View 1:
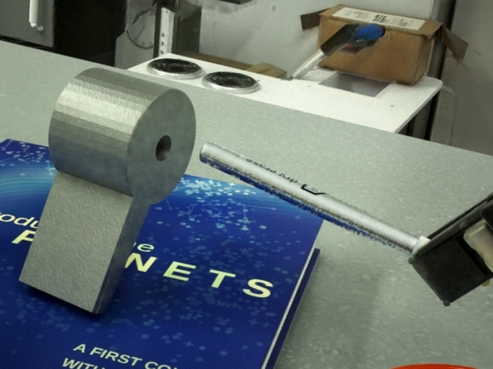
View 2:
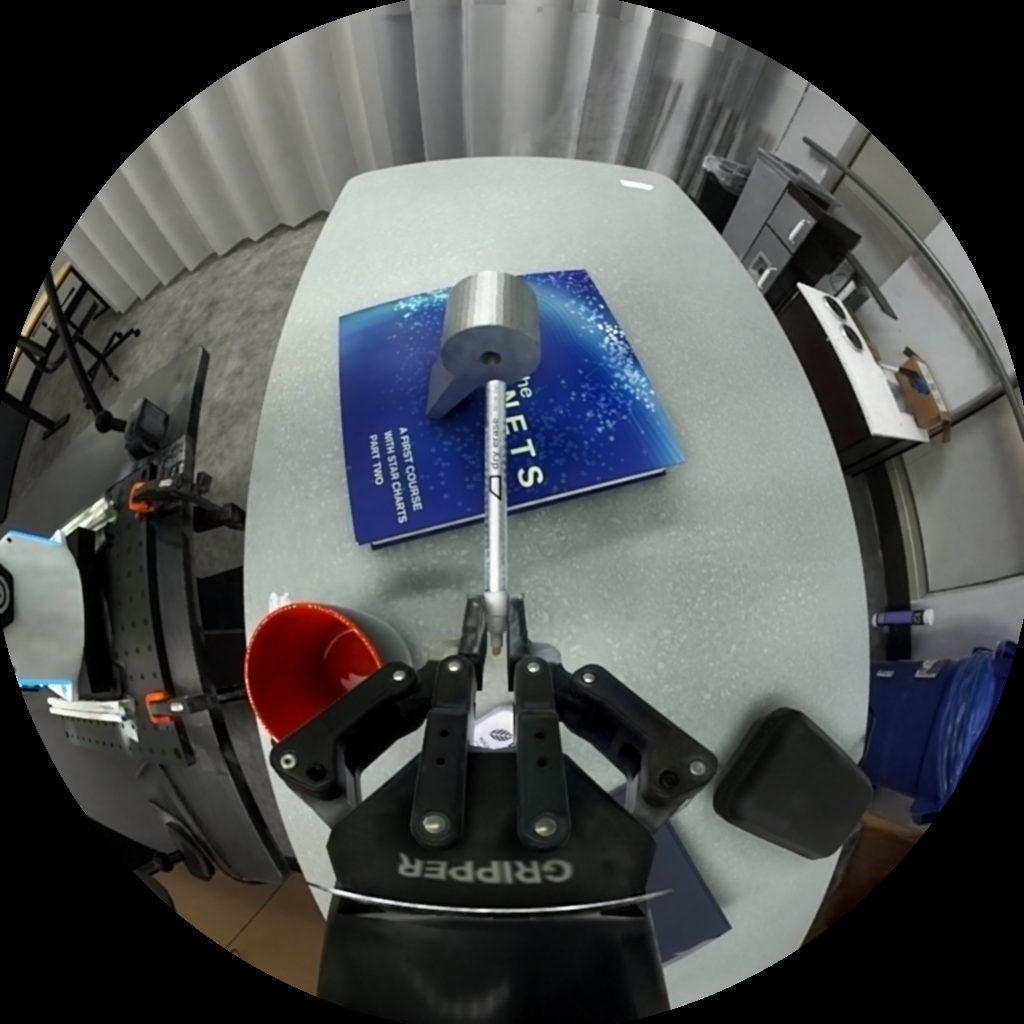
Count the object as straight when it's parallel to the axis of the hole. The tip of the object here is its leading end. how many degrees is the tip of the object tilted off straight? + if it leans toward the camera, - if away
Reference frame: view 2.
+8°
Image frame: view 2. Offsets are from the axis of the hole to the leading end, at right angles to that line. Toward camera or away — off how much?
3.4 mm toward the camera.
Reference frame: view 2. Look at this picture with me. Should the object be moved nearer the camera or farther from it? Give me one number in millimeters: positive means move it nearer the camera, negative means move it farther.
-3.4 mm
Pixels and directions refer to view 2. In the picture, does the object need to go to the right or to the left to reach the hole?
It needs to go to the left.
